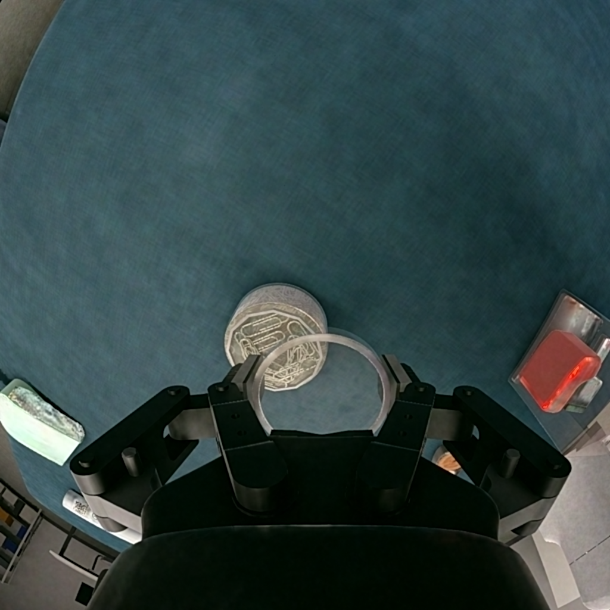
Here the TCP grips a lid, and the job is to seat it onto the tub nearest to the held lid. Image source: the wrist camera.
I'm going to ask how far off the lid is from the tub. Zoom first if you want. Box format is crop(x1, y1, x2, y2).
crop(150, 170, 500, 520)
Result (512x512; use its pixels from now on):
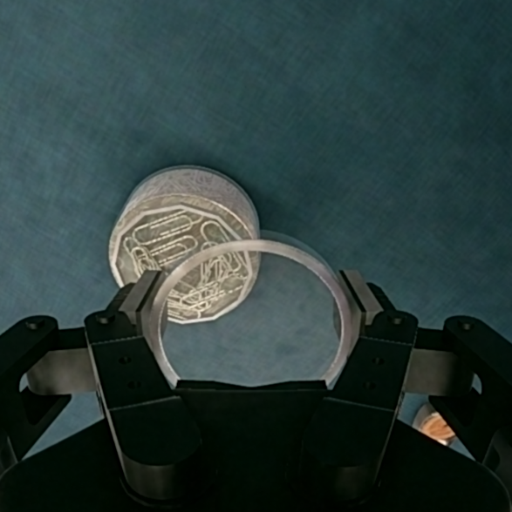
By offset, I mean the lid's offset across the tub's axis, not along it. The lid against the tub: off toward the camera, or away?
toward the camera
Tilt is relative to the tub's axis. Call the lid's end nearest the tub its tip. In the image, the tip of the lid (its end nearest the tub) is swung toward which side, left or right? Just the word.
right
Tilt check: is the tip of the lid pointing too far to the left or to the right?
right
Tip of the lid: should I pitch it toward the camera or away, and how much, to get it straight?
Toward, 13°
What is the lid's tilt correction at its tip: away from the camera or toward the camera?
The tip needs 13° toward the camera.
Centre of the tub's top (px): [180, 269]
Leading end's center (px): [250, 320]
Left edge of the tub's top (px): [111, 260]
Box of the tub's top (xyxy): [112, 205, 252, 323]
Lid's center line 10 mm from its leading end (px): [250, 335]
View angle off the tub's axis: 35°
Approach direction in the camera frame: [0.04, -0.41, 0.91]
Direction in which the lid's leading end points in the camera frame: [0.05, -0.19, 0.98]
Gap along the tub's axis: 29.6 mm
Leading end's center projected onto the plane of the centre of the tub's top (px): [250, 269]
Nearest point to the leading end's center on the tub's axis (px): [169, 319]
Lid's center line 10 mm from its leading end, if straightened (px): [251, 341]
